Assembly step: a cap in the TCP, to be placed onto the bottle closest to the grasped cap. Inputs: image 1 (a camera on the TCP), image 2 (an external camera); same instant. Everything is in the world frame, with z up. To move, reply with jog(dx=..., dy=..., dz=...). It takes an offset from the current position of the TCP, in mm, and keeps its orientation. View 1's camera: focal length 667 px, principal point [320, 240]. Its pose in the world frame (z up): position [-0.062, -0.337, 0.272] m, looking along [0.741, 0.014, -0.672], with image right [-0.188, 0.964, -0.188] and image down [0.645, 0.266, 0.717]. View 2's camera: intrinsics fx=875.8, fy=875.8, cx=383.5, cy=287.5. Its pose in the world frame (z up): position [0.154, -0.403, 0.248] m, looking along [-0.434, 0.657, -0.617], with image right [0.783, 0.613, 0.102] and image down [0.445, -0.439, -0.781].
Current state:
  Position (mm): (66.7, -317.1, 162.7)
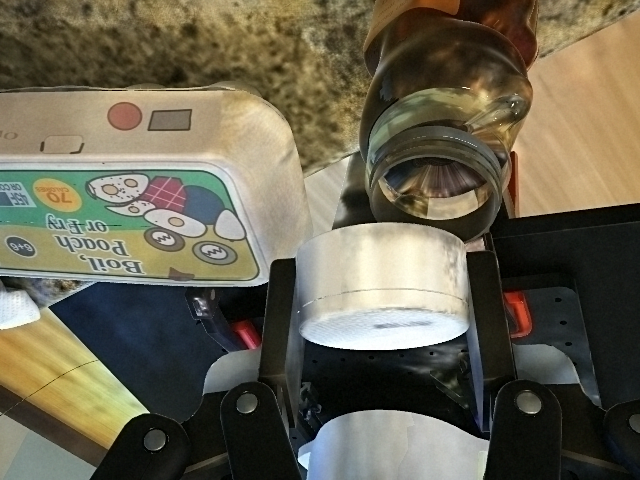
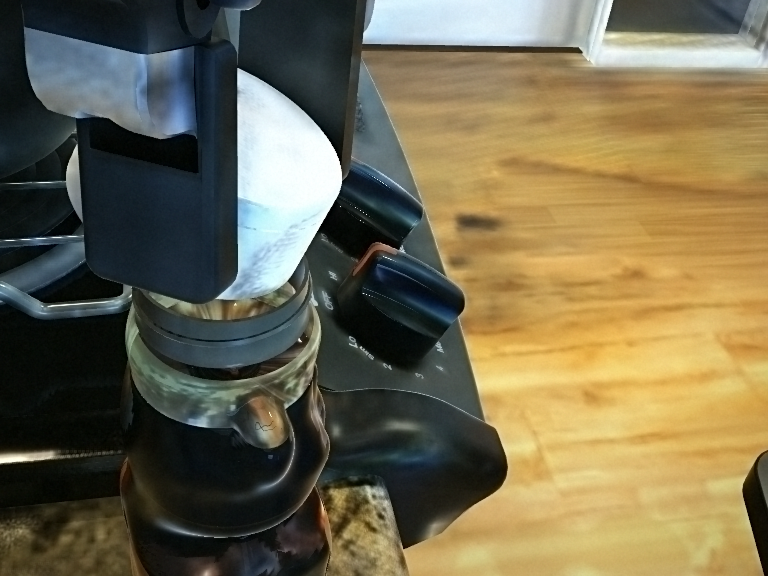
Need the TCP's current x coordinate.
66.7 mm
